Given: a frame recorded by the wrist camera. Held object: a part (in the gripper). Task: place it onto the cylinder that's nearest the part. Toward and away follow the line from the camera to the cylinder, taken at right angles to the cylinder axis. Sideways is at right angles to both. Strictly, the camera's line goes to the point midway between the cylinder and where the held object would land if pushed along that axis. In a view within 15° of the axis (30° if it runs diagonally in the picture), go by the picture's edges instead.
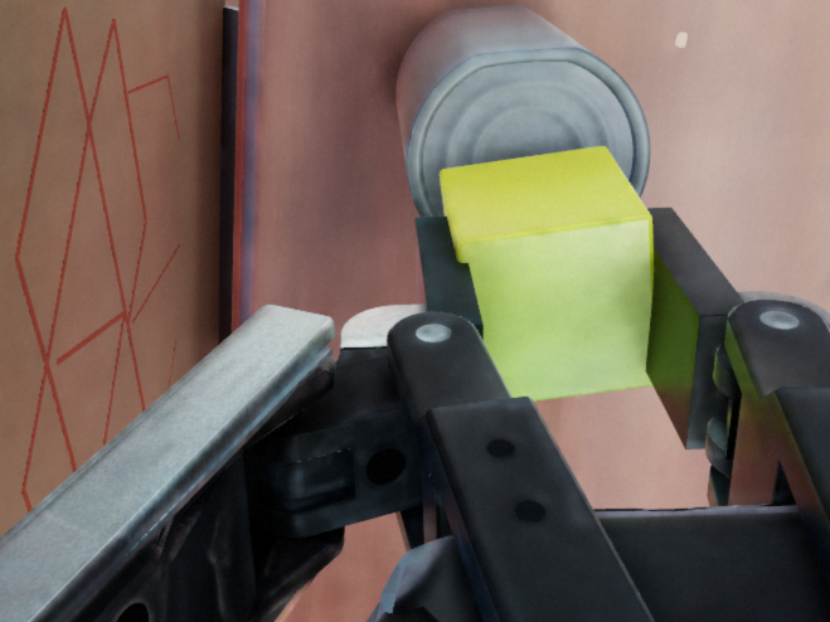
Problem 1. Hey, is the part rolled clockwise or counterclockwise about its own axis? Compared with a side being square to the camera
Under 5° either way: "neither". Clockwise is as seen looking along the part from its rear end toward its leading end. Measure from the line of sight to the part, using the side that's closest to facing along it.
Clockwise
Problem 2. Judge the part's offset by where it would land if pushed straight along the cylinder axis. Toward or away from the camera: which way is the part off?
Away from the camera
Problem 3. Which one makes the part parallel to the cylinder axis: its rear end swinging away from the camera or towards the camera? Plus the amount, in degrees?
Towards, 7°
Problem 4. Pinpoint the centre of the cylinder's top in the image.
(527, 161)
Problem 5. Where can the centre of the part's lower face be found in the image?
(528, 234)
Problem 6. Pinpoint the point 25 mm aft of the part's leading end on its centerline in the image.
(555, 305)
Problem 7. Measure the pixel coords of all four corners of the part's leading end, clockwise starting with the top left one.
(438, 167), (606, 143), (614, 296), (457, 317)
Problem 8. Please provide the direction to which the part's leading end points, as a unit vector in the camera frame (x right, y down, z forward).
[0.00, -0.43, 0.90]
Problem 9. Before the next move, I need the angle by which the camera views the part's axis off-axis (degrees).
28°
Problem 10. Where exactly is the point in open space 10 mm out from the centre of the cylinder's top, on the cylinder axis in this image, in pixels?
(537, 176)
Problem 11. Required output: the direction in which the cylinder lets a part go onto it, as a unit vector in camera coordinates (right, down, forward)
[0.02, -0.31, 0.95]
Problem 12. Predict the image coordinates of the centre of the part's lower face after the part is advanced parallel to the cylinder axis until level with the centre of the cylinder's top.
(524, 225)
